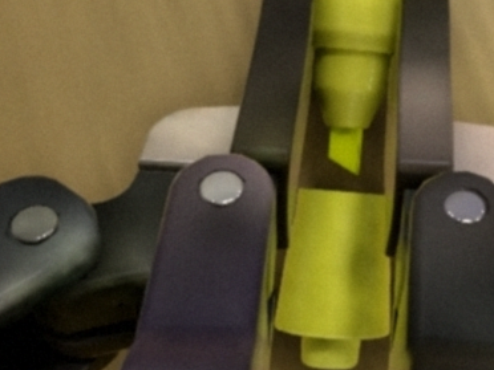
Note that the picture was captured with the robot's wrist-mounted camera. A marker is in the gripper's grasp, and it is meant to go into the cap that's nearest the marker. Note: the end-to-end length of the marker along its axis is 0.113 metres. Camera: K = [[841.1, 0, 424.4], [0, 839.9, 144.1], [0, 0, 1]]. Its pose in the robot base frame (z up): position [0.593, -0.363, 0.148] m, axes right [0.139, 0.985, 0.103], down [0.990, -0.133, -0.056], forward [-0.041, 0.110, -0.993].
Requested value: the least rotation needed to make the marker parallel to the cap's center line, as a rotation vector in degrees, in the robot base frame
[-2, -7, 0]
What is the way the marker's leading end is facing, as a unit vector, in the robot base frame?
[0.97, -0.21, -0.13]
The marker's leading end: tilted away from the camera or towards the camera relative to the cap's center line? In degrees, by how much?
8° away
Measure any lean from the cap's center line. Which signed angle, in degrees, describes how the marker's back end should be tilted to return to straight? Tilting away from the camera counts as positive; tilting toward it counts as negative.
+8°
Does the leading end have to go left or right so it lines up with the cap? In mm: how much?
0 mm
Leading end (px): x=348, y=173
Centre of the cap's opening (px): x=344, y=192
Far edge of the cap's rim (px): x=344, y=192
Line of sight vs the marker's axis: 84°
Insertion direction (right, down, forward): [-0.08, 0.99, -0.07]
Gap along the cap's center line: 3 mm
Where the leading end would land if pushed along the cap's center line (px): x=347, y=192
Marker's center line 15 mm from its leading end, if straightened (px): x=356, y=81
